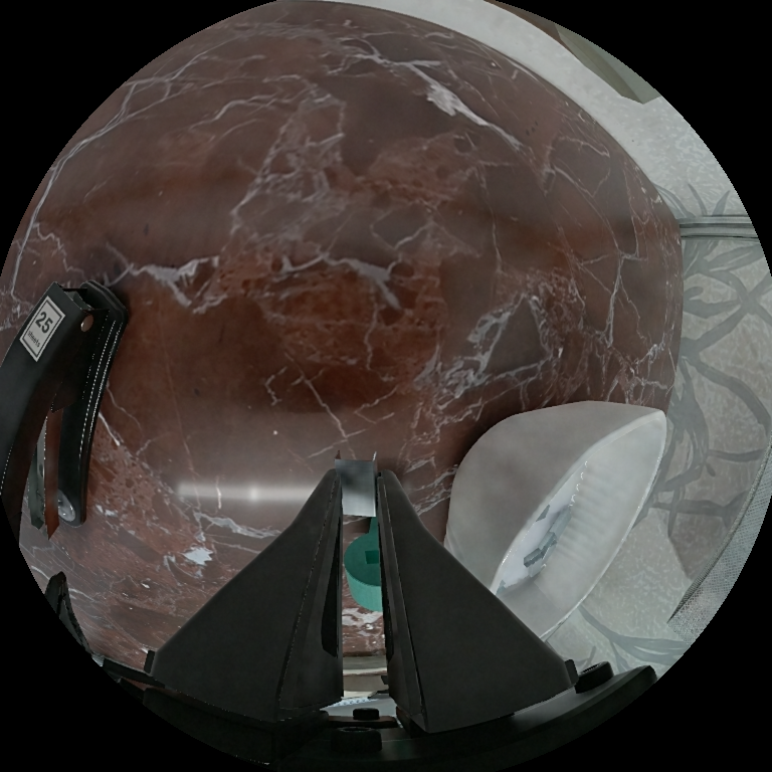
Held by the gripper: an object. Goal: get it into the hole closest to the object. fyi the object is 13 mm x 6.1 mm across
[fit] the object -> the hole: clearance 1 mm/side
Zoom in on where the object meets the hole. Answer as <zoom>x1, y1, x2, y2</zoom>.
<zoom>290, 460, 490, 660</zoom>
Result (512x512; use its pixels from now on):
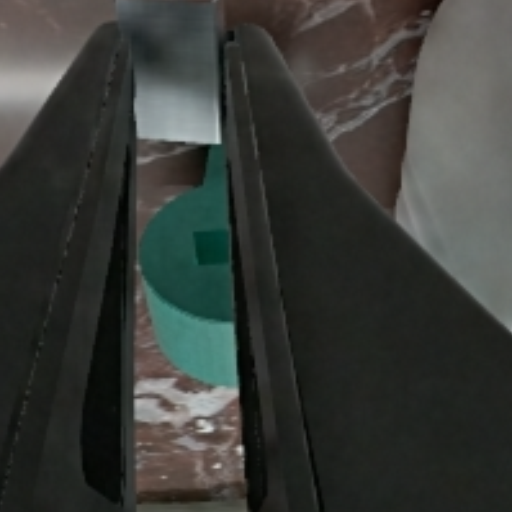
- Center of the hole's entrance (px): (236, 245)
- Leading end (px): (180, 127)
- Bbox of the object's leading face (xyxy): [130, 110, 229, 144]
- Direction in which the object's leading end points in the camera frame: [0.02, 0.96, 0.26]
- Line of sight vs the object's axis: 49 degrees
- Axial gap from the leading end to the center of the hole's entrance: 34 mm
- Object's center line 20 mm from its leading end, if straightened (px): (168, 8)
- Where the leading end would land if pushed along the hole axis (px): (197, 271)
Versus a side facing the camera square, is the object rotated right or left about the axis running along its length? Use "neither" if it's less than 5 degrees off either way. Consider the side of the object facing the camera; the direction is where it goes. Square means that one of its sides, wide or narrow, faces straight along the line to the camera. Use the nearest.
Left
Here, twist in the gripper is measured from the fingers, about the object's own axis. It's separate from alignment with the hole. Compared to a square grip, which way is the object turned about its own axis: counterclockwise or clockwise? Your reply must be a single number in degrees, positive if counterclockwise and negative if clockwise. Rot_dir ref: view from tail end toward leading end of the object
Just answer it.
-10
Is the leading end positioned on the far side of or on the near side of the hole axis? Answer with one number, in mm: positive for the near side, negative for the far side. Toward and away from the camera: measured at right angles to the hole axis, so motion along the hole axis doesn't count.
5
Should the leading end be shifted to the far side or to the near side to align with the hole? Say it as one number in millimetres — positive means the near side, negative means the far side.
-5
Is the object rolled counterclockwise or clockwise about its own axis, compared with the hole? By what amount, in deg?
Clockwise, 10 degrees
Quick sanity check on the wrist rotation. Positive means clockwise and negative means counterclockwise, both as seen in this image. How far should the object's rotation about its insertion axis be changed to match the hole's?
-10°
